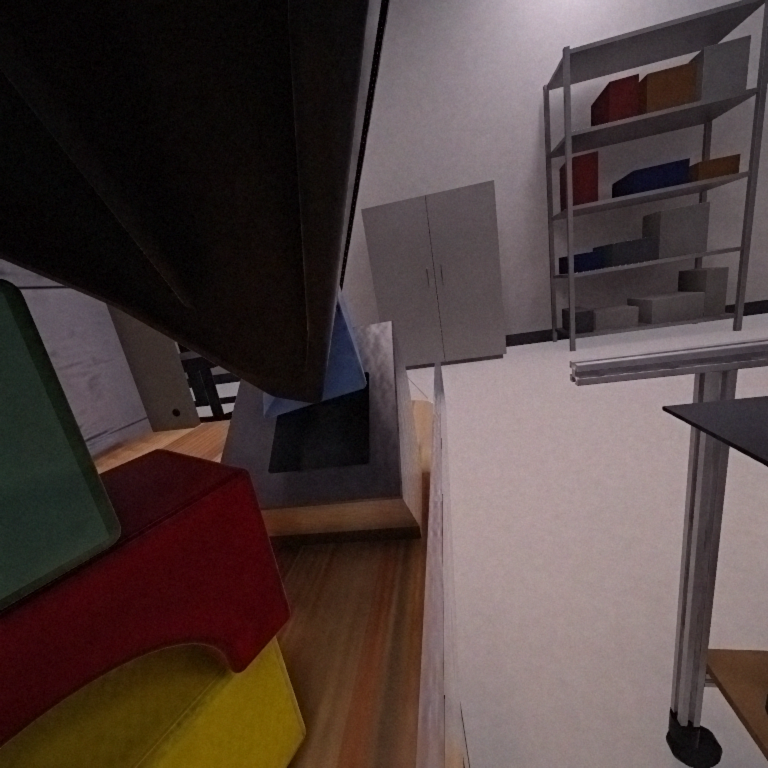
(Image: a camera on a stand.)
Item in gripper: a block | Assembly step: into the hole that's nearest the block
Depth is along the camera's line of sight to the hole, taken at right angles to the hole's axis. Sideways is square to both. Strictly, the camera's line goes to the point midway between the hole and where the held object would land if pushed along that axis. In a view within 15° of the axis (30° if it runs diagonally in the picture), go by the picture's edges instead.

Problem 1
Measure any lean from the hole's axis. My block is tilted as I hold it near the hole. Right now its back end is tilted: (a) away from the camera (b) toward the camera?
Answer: a
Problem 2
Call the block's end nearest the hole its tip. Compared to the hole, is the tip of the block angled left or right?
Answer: Left.
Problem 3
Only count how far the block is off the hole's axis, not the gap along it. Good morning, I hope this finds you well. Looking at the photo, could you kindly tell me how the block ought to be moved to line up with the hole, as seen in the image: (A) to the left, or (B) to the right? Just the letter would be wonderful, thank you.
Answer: A
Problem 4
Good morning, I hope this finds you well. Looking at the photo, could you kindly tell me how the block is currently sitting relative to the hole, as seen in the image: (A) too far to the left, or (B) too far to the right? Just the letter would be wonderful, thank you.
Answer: B
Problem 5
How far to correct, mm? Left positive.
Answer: 7 mm
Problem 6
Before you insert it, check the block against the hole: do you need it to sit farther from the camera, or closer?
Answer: Closer
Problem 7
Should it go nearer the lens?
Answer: Yes
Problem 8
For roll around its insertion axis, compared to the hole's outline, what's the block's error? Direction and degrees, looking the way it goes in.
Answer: Counterclockwise 12°
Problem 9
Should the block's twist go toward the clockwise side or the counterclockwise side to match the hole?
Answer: clockwise
